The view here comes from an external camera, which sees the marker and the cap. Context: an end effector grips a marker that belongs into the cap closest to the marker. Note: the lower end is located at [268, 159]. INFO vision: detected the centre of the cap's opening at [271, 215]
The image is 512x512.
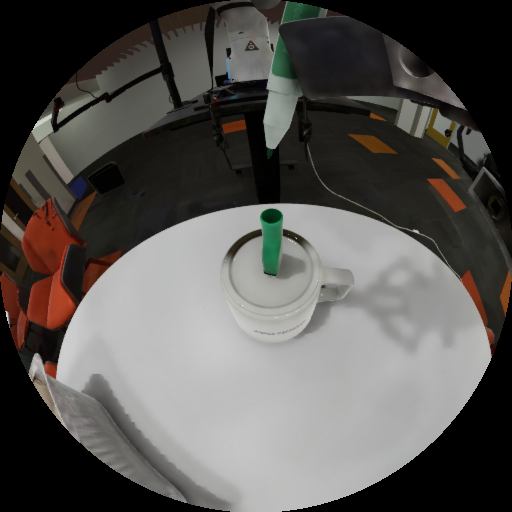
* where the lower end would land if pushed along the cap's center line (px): [271, 215]
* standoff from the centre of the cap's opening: 30 mm
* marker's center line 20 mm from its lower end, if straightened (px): [263, 105]
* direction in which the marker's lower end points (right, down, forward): [-0.15, 0.50, 0.85]
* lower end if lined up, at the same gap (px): [267, 159]
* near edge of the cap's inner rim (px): [271, 223]

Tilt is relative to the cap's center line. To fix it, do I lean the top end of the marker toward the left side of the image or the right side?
Left side

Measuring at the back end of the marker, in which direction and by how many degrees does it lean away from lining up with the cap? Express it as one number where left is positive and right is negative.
-15°
